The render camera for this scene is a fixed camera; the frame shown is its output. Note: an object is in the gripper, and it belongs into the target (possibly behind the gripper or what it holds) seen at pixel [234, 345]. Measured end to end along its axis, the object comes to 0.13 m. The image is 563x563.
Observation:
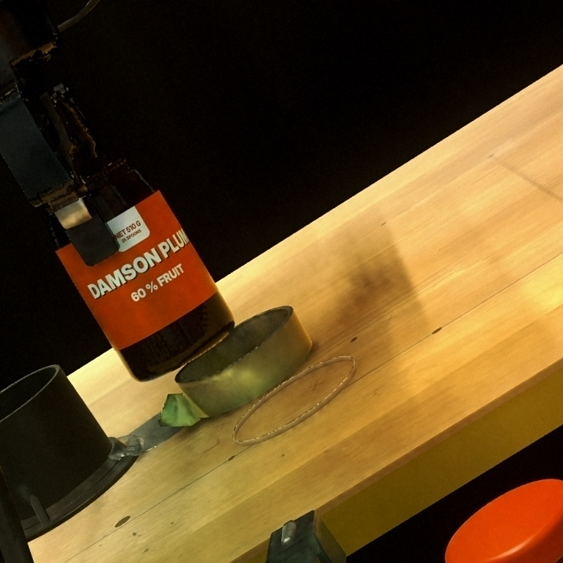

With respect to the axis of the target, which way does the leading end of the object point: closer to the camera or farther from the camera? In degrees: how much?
closer, 5°

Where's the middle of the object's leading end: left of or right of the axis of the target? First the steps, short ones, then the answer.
Leading end at (188, 356), target at (234, 345)
Gap along the axis ≈ 6.2 mm
Pushed straight in, it lands at (194, 364)
Its miss has a component of 44.6 px left
Scale that way ≈ 1.68 px/mm
Offset = 44.6 / 1.68 = 26.5 mm
Answer: left

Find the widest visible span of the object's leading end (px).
109 px

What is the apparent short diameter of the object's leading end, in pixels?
13 px

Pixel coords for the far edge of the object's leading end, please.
(185, 350)

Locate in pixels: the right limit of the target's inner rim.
(287, 309)

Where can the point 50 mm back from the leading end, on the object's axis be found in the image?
(145, 284)

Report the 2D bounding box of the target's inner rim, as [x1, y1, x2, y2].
[181, 308, 288, 382]

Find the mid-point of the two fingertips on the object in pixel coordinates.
(123, 260)

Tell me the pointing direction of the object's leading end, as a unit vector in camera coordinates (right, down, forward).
[0.50, 0.86, 0.11]

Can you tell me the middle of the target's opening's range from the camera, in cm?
104.8 cm

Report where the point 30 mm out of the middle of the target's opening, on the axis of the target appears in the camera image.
(207, 303)
